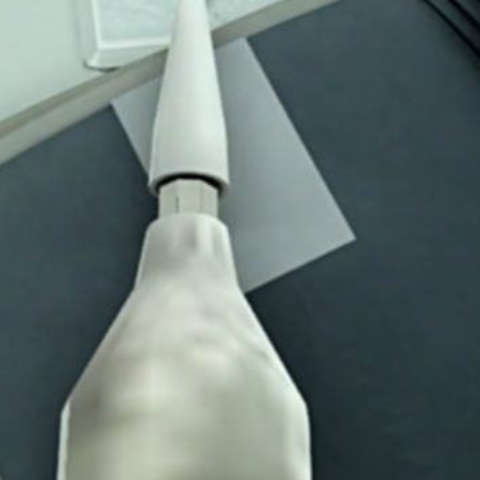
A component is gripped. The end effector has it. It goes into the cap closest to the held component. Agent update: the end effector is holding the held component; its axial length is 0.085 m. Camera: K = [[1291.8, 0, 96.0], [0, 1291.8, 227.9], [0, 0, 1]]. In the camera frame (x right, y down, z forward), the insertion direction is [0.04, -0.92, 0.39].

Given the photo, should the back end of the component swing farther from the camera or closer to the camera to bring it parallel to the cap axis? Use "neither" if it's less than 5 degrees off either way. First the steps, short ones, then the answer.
If it were straight, the component would be seen about 65° from end-on
It's seen about 58° from end-on
Its back end leans 65 - 58 = 7° closer to the camera, so its leading end points farther from the camera
So: farther

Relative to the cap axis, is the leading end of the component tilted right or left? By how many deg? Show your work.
Leading end at (188, 195)
50 mm back along its center line: (184, 434)
If it were straight, that would be at (184, 446)
The difference has a component of 0.3 px right
At about 5.62 px/mm, that's 0.3 / 5.62 = 0.1 mm
Its back end leans asin(0.1 / 50) = 0° that way
So: 0 degrees
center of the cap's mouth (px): (188, 188)
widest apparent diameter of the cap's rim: 68 px
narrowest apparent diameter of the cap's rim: 29 px
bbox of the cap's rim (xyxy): [154, 173, 222, 202]
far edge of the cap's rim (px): (188, 202)
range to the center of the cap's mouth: 25.5 cm
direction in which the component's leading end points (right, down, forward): [0.05, -0.86, 0.51]
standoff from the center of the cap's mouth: 1.4 mm
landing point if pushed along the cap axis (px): (188, 188)
